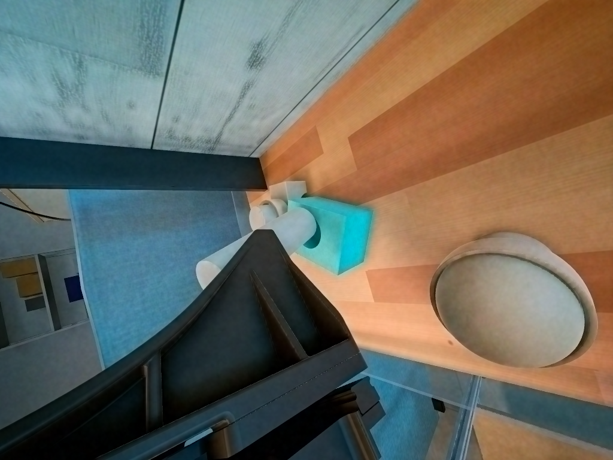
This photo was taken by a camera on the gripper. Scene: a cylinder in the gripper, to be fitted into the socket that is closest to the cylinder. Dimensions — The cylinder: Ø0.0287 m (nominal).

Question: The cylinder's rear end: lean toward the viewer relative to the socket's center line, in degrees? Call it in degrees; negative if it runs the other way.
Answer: 12
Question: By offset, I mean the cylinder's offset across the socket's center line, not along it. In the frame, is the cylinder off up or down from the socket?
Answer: up
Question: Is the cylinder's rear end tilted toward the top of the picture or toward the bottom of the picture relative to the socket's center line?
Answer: Down
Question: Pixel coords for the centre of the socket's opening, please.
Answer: (308, 232)
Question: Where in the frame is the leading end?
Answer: (301, 223)
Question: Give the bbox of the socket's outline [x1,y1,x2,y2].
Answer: [296, 215, 320, 248]
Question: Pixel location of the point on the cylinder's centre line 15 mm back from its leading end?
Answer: (292, 230)
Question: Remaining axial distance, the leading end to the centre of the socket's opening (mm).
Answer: 5 mm
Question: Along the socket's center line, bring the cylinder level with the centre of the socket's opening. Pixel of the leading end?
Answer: (305, 222)
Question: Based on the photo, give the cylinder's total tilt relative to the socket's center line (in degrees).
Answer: 19 deg
